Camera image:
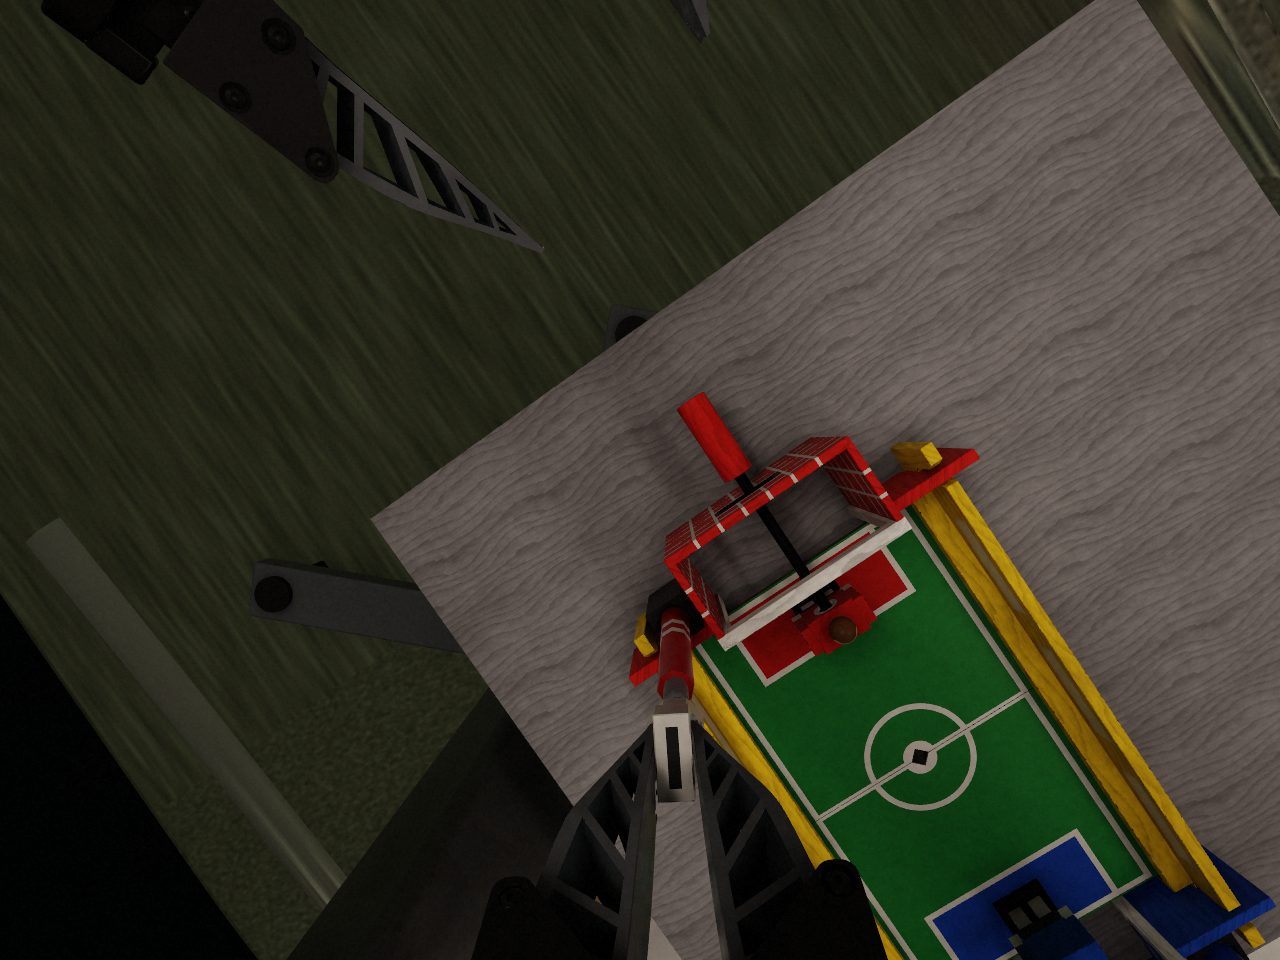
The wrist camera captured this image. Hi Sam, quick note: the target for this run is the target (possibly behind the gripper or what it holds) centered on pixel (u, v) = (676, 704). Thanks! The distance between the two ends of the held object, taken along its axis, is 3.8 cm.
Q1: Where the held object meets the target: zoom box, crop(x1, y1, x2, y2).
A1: crop(610, 660, 760, 810)
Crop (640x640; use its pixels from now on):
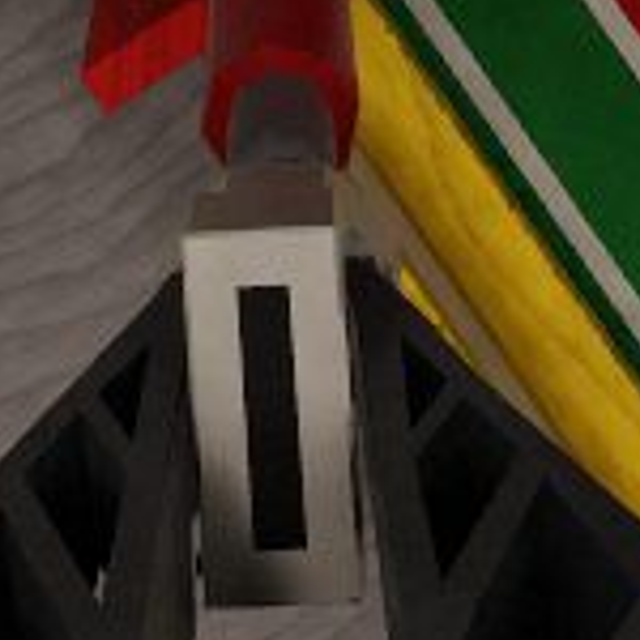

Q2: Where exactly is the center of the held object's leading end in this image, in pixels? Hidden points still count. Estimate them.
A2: (286, 281)

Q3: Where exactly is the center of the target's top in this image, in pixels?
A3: (282, 189)

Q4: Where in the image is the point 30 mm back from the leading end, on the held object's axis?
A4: (275, 382)

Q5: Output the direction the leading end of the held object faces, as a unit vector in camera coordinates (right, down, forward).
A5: [0.08, 0.18, 0.98]

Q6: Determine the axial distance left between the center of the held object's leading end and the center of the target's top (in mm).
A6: 13.6 mm

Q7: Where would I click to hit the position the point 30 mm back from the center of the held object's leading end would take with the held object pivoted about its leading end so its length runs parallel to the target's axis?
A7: (290, 512)

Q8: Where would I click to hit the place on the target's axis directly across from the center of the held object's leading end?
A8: (283, 271)

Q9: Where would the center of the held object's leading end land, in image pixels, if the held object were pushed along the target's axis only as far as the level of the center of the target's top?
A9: (285, 199)

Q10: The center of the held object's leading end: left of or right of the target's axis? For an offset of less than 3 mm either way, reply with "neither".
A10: neither

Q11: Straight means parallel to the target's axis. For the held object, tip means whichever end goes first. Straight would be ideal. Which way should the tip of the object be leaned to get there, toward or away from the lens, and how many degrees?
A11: Toward the lens, 14°

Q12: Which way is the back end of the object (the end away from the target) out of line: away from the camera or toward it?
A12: Toward it

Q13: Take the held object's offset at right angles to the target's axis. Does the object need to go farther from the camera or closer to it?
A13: Closer to the camera, by 0.7 mm.

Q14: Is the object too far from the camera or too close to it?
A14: Too far from the camera, by 0.7 mm.
